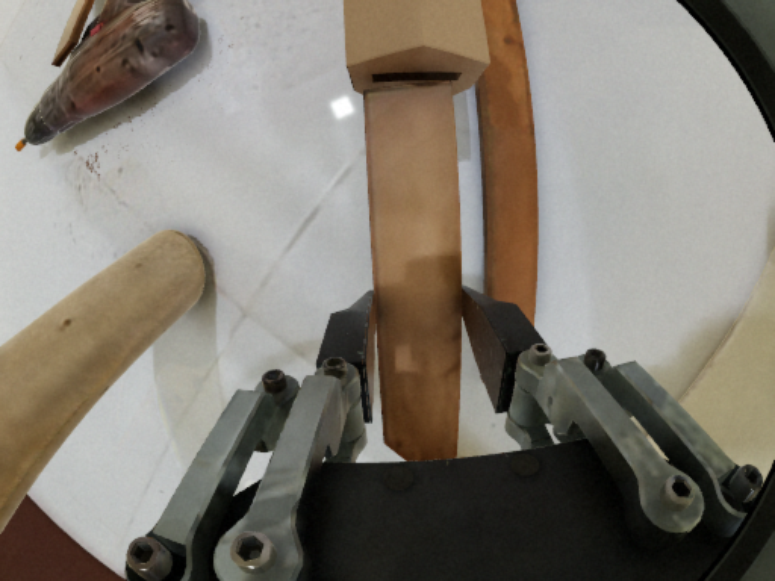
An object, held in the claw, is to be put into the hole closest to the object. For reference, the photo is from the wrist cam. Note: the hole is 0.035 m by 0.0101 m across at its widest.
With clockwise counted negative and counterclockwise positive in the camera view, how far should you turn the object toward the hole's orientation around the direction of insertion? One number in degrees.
-9°
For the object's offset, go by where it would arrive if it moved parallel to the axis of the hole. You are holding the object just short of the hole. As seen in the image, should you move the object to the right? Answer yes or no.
Yes
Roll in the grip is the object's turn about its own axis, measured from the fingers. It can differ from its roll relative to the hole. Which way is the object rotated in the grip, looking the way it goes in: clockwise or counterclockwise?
counterclockwise
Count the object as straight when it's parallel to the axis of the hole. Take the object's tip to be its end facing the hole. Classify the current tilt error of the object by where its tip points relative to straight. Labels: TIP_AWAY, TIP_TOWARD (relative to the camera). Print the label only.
TIP_AWAY
